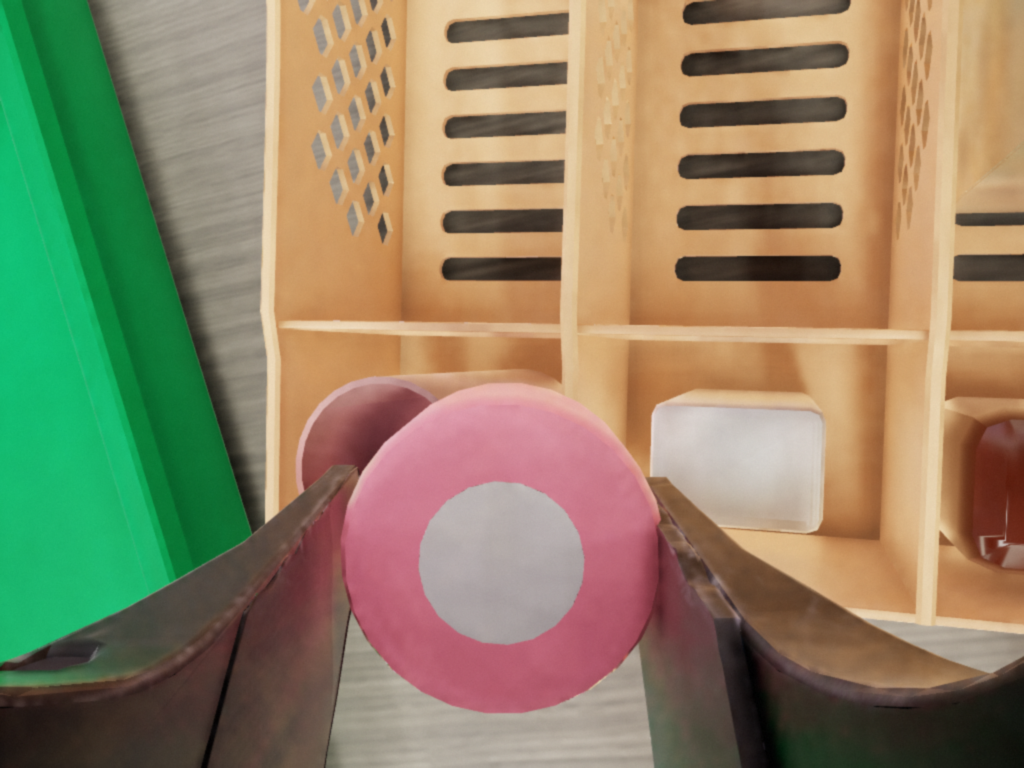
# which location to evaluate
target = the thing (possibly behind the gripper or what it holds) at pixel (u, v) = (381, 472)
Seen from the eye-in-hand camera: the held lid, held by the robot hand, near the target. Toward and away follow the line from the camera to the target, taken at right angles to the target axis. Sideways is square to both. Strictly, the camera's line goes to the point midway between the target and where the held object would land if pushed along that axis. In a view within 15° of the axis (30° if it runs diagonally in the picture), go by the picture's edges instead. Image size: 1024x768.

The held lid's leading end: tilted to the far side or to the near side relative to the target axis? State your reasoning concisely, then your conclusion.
Leading end at (506, 521)
20 mm back along its center line: (502, 553)
If it were straight, that would be at (465, 546)
The difference has a component of 30.2 px to the near side
At about 6.79 px/mm, that's 30.2 / 6.79 = 4.4 mm
Its back end leans asin(4.4 / 20) = 13° that way, so its leading end points to the far side
Answer: far side
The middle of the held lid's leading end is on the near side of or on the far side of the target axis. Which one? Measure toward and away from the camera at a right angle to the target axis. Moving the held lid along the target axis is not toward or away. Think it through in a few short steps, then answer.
Leading end at (506, 521), target at (381, 472)
Gap along the axis ≈ 40.0 mm
Pushed straight on, it lands at (563, 486)
Its miss has a component of 164.4 px to the near side
Scale that way ≈ 4.51 px/mm
Offset = 164.4 / 4.51 = 36.5 mm
Answer: near side
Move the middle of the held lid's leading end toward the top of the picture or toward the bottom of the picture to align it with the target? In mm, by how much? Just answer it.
16.8 mm up
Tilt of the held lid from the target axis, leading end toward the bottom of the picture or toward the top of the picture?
up
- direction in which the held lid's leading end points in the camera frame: [0.02, -0.07, 1.00]
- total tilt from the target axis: 15 degrees
